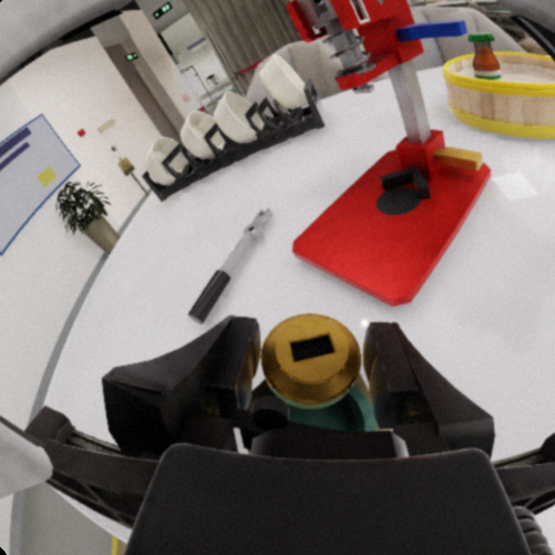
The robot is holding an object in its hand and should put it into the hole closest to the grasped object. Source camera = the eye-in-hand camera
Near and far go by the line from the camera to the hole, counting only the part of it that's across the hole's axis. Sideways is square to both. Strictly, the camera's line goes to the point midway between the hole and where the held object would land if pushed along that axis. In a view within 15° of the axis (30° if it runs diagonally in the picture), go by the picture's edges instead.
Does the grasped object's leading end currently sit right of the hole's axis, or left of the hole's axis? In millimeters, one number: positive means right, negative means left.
-12.6
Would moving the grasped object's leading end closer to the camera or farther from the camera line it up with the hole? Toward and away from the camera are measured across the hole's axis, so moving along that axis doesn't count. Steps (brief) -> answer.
Leading end at [310, 363], hole at [315, 424]
Gap along the axis ≈ 6.6 mm
Pushed straight in, it lands at [308, 369]
Its miss has a component of 48.1 px farther from the camera
Scale that way ≈ 2.02 px/mm
Offset = 48.1 / 2.02 = 23.8 mm
Answer: closer
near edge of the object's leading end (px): [291, 405]
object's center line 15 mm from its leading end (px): [311, 349]
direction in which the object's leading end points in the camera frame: [-0.04, 0.65, 0.76]
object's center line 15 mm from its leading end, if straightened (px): [315, 347]
